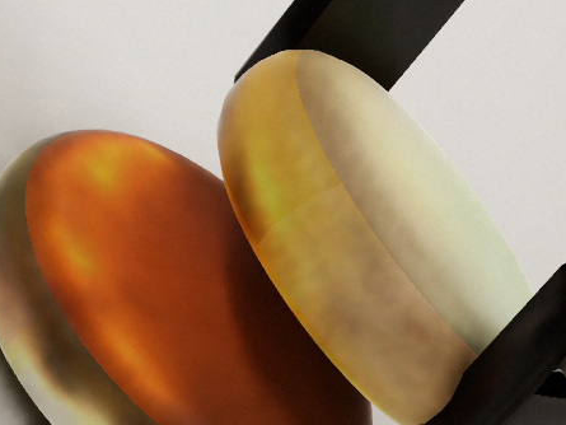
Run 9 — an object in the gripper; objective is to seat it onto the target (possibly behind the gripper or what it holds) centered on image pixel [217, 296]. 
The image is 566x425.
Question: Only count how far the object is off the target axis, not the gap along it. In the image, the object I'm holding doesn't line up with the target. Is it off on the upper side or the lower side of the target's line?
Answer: lower
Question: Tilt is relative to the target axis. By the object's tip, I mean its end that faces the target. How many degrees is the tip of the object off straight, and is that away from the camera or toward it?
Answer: 10°, toward the camera
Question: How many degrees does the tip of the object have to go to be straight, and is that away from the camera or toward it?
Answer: 10°, away from the camera
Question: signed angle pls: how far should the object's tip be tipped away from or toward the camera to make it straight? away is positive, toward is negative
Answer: +10°
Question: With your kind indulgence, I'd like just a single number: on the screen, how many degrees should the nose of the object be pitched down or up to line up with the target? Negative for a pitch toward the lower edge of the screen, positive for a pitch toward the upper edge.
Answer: -7°
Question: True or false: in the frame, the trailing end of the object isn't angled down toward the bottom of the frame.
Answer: False
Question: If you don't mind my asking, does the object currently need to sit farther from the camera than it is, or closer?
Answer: closer
